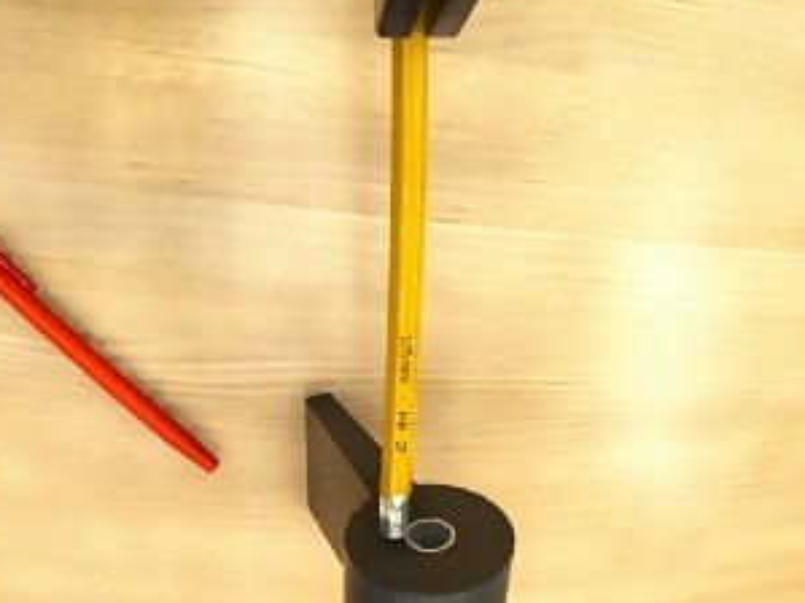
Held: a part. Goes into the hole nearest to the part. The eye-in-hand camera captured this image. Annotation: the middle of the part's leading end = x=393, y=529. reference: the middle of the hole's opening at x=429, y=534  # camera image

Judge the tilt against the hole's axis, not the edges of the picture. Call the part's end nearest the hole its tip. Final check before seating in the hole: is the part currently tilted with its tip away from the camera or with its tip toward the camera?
It is tilted with its tip 2.4° toward the camera.

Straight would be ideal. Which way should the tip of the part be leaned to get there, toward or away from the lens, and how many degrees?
Away from the lens, 2.4°

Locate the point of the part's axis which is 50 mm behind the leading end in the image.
x=402, y=366

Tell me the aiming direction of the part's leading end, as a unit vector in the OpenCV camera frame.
[0.02, 0.98, 0.22]

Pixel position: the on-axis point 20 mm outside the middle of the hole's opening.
x=434, y=476

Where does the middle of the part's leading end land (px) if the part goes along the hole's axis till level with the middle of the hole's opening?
x=393, y=534

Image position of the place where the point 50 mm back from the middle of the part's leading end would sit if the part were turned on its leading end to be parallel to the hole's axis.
x=399, y=370

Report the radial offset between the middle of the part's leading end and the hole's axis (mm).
9.7 mm
